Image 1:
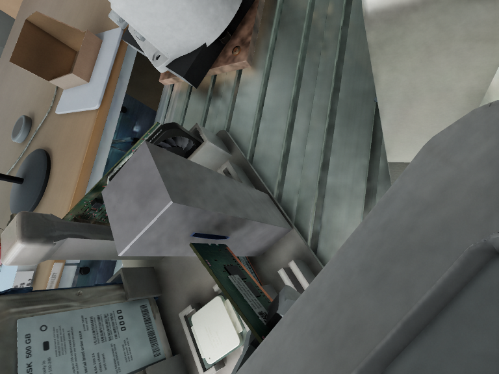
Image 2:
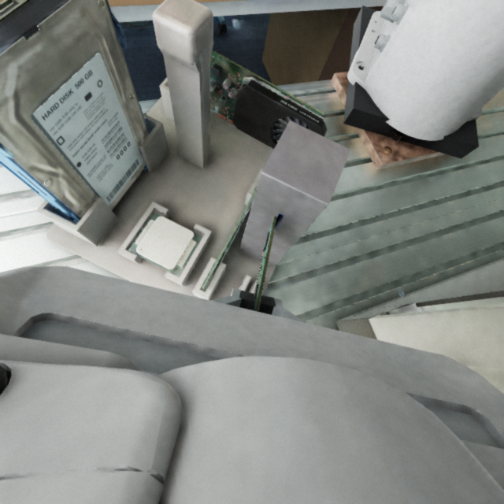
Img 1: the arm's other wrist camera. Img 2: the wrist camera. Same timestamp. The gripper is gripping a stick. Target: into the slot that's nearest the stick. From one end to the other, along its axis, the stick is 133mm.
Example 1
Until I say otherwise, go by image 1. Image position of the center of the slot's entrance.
[211, 236]

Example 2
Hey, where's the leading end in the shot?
[209, 244]

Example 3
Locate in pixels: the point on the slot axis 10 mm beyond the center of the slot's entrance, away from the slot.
[218, 250]

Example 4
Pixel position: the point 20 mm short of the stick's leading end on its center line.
[228, 269]

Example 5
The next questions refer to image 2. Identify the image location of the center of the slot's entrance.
[275, 224]

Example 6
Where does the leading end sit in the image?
[271, 226]

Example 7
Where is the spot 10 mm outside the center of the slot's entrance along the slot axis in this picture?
[270, 236]

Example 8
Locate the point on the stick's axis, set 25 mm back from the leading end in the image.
[264, 259]

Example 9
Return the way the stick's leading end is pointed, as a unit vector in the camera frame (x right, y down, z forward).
[0.21, -0.92, 0.34]

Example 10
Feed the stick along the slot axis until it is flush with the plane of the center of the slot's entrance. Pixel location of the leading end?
[273, 221]

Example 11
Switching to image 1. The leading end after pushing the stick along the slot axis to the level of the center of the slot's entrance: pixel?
[206, 238]

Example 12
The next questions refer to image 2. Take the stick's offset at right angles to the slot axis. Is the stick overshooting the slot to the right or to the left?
left

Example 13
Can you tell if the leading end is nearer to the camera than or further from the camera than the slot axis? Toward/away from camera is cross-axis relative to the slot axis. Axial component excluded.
Nearer

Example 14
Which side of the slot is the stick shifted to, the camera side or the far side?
The camera side, 2.7 mm.

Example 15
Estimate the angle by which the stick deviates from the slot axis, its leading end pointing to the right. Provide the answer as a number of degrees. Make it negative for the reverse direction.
-13

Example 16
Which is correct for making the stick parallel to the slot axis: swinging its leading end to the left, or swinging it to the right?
Right

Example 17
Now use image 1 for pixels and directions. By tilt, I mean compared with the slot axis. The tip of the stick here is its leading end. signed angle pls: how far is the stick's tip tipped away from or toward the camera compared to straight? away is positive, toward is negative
+8°

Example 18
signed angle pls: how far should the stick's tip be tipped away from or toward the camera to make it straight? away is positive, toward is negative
-8°
